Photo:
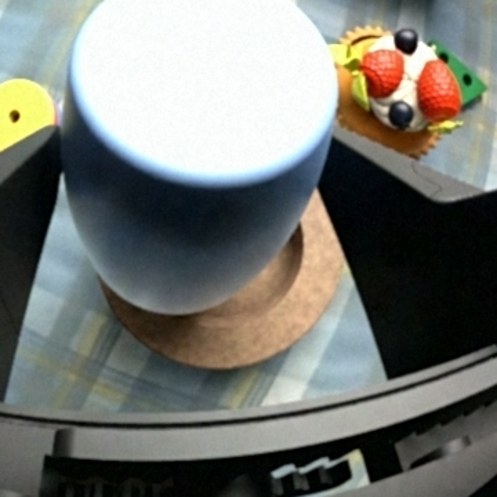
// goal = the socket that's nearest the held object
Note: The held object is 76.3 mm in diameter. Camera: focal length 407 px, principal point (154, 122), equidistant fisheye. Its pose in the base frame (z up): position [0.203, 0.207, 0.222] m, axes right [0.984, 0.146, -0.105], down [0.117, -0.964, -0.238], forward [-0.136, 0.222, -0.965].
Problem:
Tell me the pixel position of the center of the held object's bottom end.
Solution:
(176, 222)

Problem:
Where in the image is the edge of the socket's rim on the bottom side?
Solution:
(221, 327)

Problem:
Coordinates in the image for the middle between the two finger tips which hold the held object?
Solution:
(182, 140)

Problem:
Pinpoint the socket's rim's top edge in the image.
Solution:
(220, 164)

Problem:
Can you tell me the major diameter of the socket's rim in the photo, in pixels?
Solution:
166

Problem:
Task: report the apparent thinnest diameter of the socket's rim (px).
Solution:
161

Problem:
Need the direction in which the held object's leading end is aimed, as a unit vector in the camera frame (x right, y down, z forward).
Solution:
[-0.01, 0.51, 0.86]

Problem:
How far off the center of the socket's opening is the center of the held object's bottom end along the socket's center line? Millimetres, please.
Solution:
Can't tell exactly when looking along the axis: probably 14 to 34 mm. A look from the side would help.

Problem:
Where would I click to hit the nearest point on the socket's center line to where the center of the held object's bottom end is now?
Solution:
(225, 250)

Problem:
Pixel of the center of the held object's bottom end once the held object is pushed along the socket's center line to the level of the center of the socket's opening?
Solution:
(178, 222)

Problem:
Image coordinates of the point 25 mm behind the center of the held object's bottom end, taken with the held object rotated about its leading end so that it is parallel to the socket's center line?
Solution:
(172, 222)

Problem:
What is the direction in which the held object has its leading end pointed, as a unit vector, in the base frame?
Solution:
[-0.07, -0.30, -0.95]

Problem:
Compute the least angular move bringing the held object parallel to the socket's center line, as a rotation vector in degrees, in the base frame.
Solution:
[18, -4, 0]

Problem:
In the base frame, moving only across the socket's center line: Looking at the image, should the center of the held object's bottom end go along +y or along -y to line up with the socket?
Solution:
-y

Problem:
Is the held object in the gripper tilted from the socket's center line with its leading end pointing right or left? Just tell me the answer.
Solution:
left

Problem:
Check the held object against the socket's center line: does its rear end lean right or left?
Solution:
right

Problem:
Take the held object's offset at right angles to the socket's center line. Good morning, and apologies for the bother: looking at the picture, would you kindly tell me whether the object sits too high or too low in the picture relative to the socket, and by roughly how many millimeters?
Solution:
Too high, by 12 mm

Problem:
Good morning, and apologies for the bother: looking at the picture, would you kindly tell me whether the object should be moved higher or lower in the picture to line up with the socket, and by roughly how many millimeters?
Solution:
Lower, by 12 mm

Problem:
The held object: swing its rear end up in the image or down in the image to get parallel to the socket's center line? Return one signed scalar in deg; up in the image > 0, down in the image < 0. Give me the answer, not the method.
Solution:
-17.0

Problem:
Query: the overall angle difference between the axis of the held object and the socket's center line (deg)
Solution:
18.2
